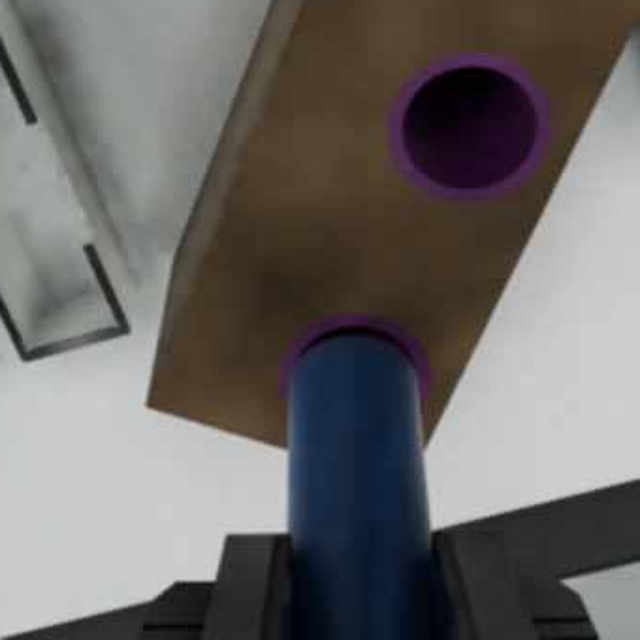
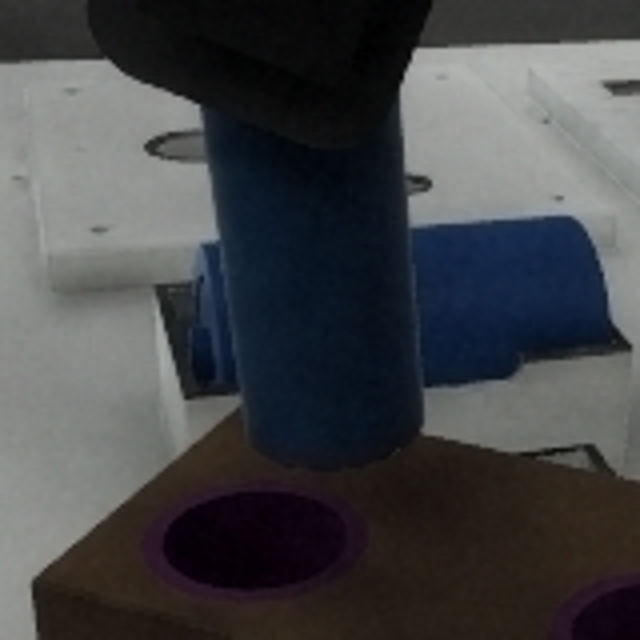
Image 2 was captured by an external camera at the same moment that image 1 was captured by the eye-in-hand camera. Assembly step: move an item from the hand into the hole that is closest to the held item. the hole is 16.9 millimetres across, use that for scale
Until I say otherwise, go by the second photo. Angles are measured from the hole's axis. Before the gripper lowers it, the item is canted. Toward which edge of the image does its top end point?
Left

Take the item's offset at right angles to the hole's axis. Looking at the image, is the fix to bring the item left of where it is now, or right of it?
The fix is to bring it left.

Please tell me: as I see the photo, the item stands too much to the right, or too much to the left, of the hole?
Too much to the right

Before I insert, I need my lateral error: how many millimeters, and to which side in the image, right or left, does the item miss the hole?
7.5 mm, right
